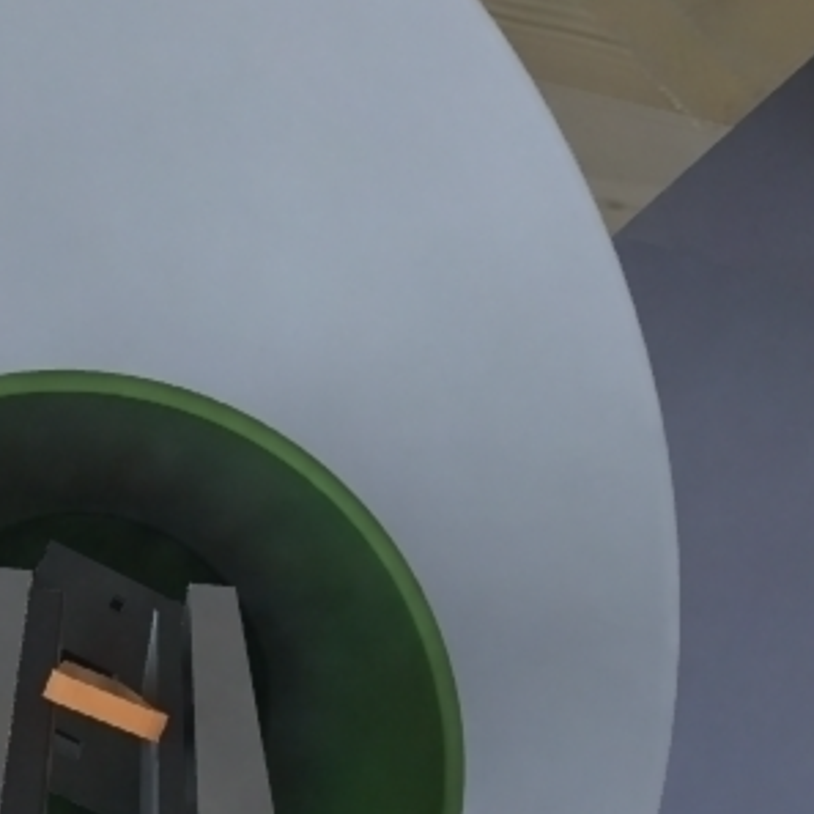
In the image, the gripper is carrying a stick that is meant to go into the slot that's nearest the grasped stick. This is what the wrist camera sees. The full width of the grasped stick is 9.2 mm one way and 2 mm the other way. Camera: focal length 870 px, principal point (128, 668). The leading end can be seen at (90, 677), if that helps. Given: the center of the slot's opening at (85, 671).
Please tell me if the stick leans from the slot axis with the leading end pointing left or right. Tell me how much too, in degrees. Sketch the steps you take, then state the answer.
Leading end at (90, 677)
50 mm back along its center line: (98, 691)
If it were straight, that would be at (88, 705)
The difference has a component of 9.5 px right
At about 10.07 px/mm, that's 9.5 / 10.07 = 0.9 mm
Its back end leans asin(0.9 / 50) = 1° that way, so its leading end points left
So: left, 1 degree
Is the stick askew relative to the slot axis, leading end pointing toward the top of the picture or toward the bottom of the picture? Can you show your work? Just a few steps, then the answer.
Leading end at (90, 677)
50 mm back along its center line: (98, 691)
If it were straight, that would be at (88, 705)
The difference has a component of 13.8 px toward the top of the picture
At about 10.04 px/mm, that's 13.8 / 10.04 = 1.4 mm
Its back end leans asin(1.4 / 50) = 2° that way, so its leading end points toward the bottom of the picture
So: down
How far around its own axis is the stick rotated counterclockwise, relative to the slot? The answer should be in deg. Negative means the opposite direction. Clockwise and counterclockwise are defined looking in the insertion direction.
+4
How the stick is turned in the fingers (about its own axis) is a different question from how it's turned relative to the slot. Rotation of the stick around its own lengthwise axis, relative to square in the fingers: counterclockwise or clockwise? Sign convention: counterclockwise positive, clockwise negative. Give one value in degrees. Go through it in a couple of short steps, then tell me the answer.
Across its leading end, its midline runs from (87, 683) to (92, 671)
Square in the fingers, that would run from (89, 683) to (90, 670)
So it's rolled about 18° clockwise
So: -18
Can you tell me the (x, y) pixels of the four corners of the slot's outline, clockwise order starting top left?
(59, 647), (119, 676), (110, 694), (50, 665)
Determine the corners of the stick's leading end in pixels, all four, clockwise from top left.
(66, 660), (119, 682), (114, 693), (61, 672)
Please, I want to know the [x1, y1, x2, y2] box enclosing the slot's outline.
[50, 647, 119, 694]
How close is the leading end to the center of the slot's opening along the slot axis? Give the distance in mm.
Hard to tell from nearly end-on: about 0 to 8 mm. A look from the side would settle it.
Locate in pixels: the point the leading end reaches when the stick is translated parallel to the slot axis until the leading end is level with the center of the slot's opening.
(90, 676)
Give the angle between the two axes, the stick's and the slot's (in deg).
2 degrees
